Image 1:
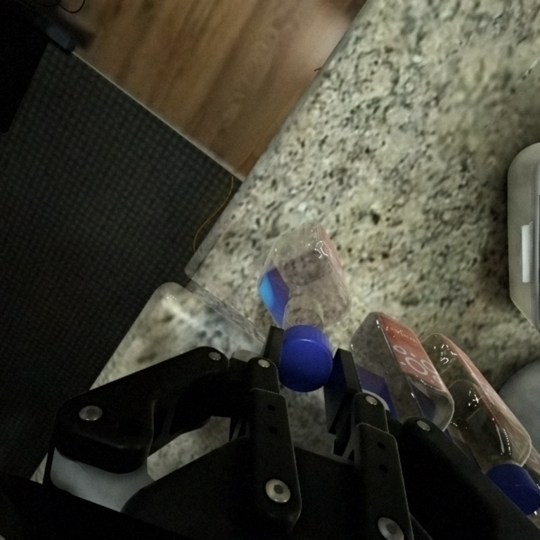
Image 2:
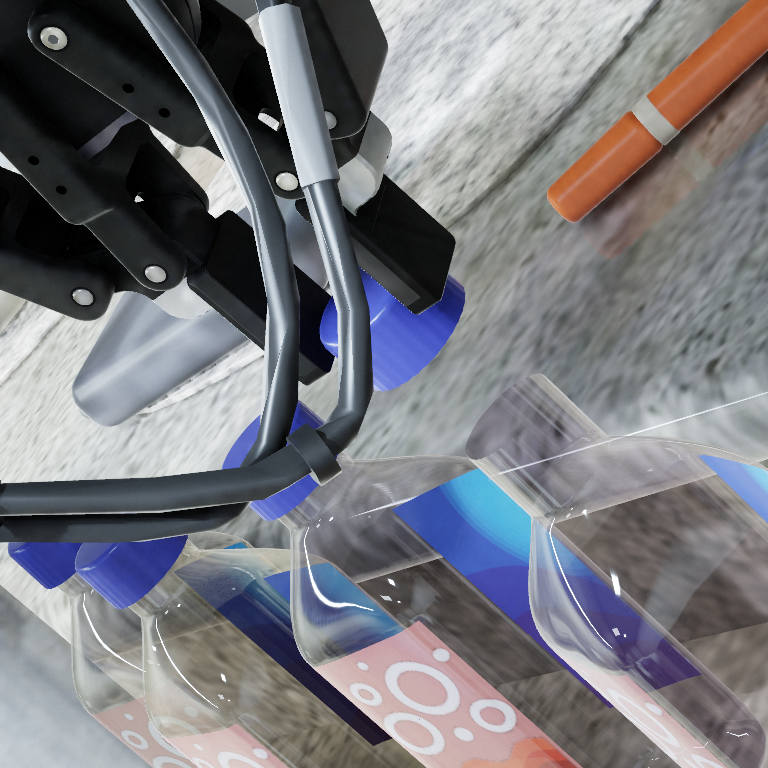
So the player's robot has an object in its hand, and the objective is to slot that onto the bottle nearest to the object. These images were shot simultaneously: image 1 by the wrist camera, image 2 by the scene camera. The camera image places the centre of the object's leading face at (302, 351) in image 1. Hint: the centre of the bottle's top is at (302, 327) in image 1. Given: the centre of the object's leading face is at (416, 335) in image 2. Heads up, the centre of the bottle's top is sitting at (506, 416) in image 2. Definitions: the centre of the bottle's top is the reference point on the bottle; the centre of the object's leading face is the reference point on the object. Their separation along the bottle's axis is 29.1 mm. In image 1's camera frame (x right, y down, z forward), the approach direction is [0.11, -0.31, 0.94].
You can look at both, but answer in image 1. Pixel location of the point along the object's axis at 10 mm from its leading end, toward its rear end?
(303, 360)
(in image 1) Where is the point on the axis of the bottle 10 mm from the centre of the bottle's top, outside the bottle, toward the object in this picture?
(302, 335)
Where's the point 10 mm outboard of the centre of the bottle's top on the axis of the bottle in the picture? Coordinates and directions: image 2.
(476, 387)
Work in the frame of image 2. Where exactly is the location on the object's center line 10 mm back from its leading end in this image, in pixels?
(384, 309)
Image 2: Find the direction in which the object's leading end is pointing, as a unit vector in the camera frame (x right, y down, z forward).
[0.71, 0.58, 0.40]
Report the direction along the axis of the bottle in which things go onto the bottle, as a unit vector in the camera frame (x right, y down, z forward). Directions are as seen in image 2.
[0.70, 0.65, 0.31]
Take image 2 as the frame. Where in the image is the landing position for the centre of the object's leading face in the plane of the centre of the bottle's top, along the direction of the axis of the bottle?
(504, 418)
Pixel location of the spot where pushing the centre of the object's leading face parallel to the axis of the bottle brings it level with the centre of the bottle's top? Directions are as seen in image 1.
(303, 326)
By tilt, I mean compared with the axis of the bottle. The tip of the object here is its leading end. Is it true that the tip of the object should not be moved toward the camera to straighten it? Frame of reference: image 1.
No
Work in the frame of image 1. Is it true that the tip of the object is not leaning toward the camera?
Yes
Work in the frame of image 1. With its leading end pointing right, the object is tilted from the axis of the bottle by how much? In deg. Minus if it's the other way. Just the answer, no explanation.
-1
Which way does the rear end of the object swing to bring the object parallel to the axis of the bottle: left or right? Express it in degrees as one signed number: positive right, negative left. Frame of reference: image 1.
-1
